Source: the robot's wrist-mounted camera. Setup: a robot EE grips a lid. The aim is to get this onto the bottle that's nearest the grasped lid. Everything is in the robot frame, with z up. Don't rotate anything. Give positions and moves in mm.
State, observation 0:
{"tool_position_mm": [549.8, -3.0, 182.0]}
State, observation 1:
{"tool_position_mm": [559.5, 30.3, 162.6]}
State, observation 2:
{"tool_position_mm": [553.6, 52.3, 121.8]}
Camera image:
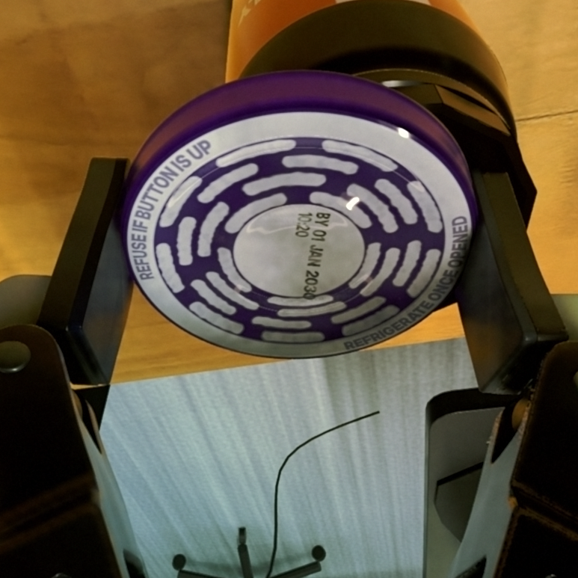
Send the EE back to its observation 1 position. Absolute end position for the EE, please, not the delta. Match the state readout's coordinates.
[559.5, 30.3, 162.6]

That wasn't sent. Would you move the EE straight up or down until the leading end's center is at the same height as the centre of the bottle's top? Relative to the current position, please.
[0.0, 0.0, -3.6]
